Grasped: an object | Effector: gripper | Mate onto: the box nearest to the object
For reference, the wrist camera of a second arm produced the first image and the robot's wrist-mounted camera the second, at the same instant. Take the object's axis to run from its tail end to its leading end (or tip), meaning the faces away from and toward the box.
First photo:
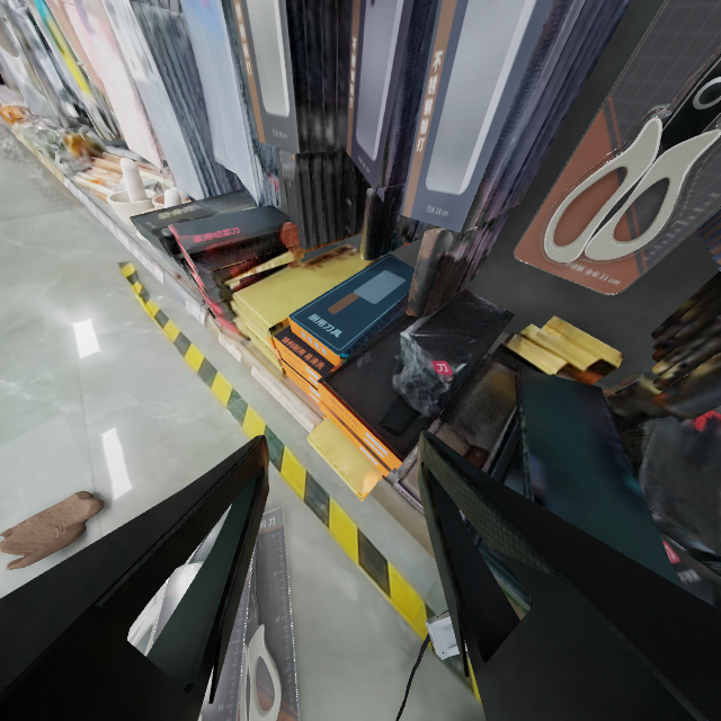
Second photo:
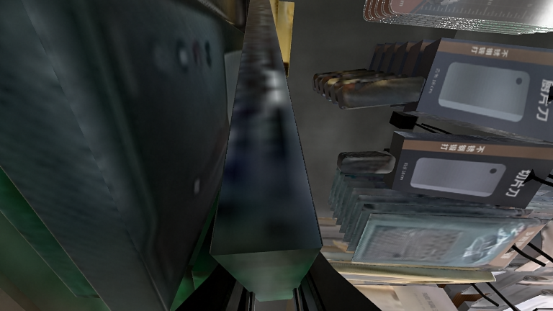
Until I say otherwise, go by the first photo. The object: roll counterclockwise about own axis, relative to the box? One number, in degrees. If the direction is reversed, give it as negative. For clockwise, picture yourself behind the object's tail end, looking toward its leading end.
19

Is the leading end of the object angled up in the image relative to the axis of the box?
No

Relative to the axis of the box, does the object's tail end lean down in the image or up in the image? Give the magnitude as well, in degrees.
7° up

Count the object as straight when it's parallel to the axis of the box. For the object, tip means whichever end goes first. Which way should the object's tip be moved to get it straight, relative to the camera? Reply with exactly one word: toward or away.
toward
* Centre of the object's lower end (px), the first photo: (569, 473)
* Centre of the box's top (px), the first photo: (559, 476)
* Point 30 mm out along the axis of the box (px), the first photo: (579, 471)
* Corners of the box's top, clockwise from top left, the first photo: (546, 380), (623, 424), (585, 663), (469, 550)
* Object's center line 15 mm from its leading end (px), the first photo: (578, 469)
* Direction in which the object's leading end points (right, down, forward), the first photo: [-0.01, 0.69, 0.73]
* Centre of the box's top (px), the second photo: (234, 96)
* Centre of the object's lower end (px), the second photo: (253, 96)
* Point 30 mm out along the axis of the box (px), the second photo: (266, 98)
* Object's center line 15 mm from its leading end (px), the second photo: (269, 96)
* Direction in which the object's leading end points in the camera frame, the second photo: [-1.00, 0.06, -0.03]
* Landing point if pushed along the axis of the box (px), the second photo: (233, 95)
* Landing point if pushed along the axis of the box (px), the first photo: (558, 476)
